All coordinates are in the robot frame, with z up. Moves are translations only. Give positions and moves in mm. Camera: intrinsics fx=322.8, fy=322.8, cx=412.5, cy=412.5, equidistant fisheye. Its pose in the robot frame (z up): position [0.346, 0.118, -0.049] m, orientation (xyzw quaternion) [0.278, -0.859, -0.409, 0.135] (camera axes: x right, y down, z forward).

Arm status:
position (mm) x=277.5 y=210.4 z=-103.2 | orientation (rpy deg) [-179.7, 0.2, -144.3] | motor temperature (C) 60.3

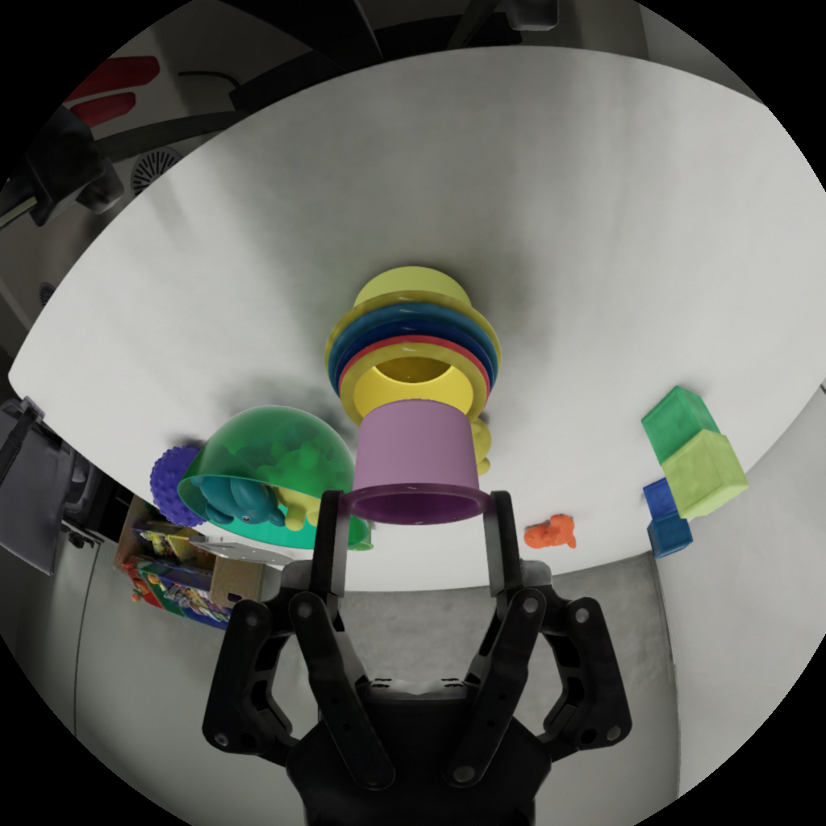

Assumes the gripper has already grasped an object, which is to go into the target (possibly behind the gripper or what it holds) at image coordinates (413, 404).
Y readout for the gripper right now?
210.4
